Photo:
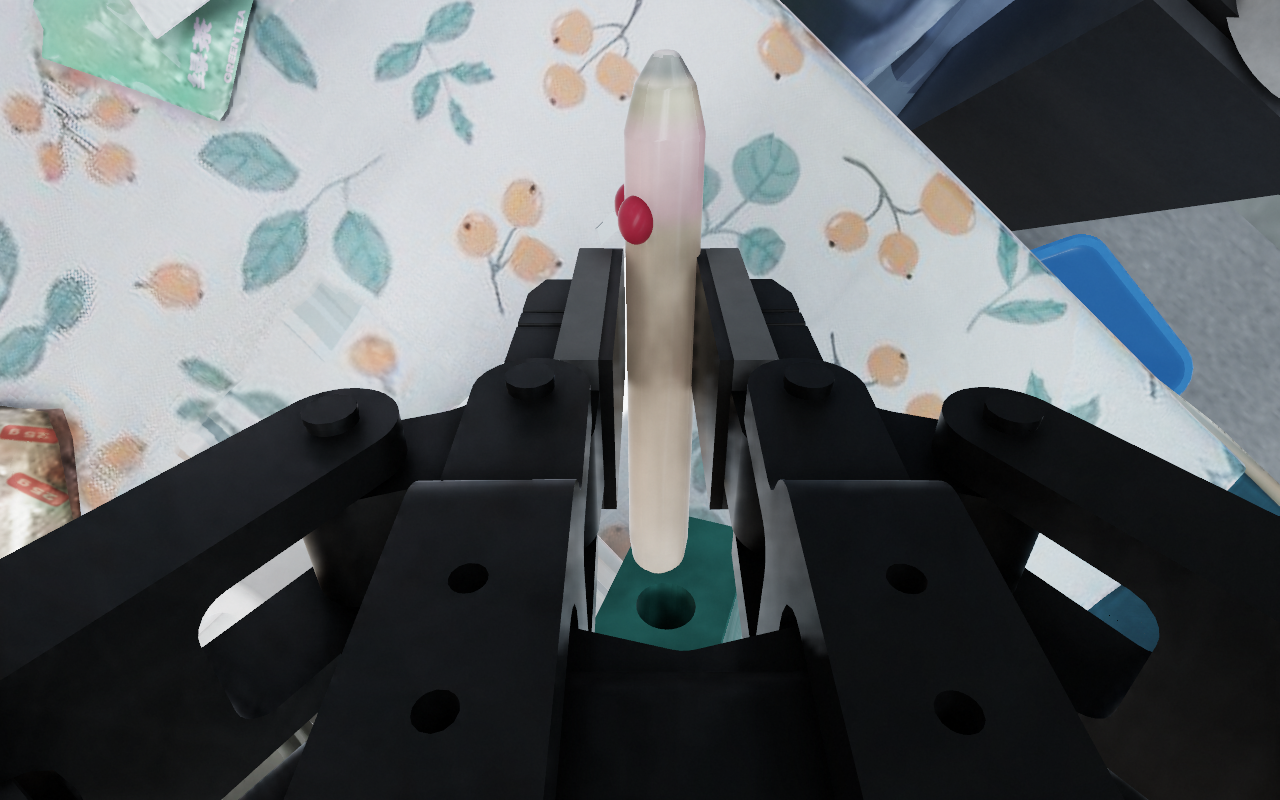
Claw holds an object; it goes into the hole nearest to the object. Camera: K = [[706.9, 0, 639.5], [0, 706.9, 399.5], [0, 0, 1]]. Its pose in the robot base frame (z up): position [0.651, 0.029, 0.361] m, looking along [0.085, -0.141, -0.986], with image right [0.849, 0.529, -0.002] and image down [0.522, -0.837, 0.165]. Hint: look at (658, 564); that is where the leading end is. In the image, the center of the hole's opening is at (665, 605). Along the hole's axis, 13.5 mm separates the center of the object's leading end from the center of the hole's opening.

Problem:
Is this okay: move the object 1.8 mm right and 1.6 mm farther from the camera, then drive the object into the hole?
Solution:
Yes. It's already straight, so go ahead.

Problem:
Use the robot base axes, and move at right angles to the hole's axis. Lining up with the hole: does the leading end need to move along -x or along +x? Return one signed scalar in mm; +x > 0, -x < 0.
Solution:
1.3

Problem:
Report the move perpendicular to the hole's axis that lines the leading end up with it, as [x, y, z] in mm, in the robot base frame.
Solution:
[1.3, 1.5, -1.3]

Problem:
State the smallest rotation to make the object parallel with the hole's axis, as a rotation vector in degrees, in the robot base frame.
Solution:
[0, 0, -1]

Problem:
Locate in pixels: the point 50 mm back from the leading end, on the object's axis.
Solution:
(661, 340)

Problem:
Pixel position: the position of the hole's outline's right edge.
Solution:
(695, 606)

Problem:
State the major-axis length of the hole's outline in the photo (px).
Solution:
59 px

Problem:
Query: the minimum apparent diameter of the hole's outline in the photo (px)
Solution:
46 px

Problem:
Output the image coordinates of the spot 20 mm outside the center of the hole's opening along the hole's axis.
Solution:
(668, 535)

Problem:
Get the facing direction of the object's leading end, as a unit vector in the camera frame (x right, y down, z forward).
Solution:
[0.00, 0.84, 0.54]

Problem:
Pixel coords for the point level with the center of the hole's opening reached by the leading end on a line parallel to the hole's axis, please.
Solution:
(656, 610)

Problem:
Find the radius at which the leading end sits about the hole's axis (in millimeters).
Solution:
2.4 mm
